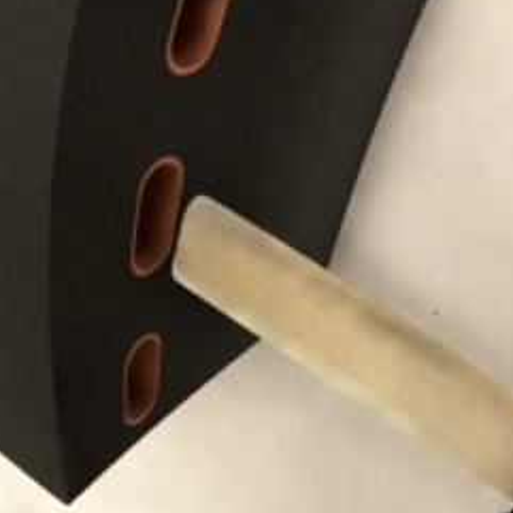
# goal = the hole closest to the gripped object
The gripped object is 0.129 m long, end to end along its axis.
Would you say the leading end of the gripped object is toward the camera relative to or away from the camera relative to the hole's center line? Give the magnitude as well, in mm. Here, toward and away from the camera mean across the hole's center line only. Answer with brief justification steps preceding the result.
Leading end at (186, 235), hole at (156, 217)
Gap along the axis ≈ 3.3 mm
Pushed straight in, it lands at (168, 227)
Its miss has a component of 14.9 px away from the camera
Scale that way ≈ 4.08 px/mm
Offset = 14.9 / 4.08 = 3.7 mm
Final answer: 3.7 mm away

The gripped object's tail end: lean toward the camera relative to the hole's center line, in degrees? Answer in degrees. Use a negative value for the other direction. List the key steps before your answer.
Leading end at (186, 235)
30 mm back along its center line: (364, 353)
If it were straight, that would be at (376, 330)
The difference has a component of 0.0 px toward the camera
At about 1.68 px/mm, that's 0.0 / 1.68 = 0.0 mm
Its tail end leans asin(0.0 / 30) = 0° that way
Final answer: 0

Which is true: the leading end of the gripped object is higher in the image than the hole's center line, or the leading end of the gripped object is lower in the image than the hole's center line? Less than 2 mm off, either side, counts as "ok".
ok

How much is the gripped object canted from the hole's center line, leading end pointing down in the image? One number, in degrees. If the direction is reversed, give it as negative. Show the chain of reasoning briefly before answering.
Leading end at (186, 235)
30 mm back along its center line: (364, 353)
If it were straight, that would be at (376, 330)
The difference has a component of 25.8 px down in the image
At about 8.32 px/mm, that's 25.8 / 8.32 = 3.1 mm
Its tail end leans asin(3.1 / 30) = 6° that way, so its leading end points up in the image
Final answer: -6
